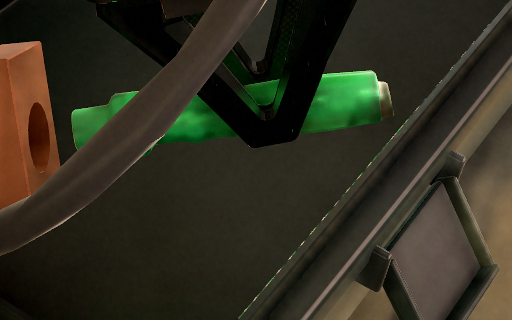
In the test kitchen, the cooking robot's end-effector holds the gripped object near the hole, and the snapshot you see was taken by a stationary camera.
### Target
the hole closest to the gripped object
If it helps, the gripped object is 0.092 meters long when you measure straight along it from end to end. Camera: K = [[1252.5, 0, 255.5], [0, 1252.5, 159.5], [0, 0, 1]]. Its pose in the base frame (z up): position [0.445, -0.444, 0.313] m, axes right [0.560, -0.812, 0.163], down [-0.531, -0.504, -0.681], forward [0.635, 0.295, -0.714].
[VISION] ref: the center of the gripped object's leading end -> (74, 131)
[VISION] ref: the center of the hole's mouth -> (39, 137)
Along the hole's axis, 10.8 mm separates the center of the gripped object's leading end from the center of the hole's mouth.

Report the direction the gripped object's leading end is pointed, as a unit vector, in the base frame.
[-0.63, 0.74, -0.24]
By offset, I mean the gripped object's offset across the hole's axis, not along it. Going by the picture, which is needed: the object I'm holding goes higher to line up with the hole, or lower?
lower
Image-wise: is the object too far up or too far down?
Too far up
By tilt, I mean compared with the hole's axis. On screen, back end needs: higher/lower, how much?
Lower, 2°
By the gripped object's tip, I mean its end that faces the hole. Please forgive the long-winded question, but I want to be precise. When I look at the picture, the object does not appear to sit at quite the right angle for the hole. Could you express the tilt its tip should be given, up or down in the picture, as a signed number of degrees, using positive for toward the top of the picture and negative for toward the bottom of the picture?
+2°
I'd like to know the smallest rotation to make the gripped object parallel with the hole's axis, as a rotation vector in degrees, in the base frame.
[-3, -5, -8]
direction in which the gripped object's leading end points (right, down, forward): [-0.99, 0.13, -0.01]
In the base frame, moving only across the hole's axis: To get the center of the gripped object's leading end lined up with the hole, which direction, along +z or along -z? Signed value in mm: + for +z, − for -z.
-1
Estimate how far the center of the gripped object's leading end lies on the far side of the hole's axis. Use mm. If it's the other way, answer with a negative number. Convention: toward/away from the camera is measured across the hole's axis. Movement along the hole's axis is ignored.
0
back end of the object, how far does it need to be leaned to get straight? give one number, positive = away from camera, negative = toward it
-10°
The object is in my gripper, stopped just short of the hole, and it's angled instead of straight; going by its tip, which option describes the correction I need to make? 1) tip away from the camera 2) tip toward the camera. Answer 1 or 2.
1
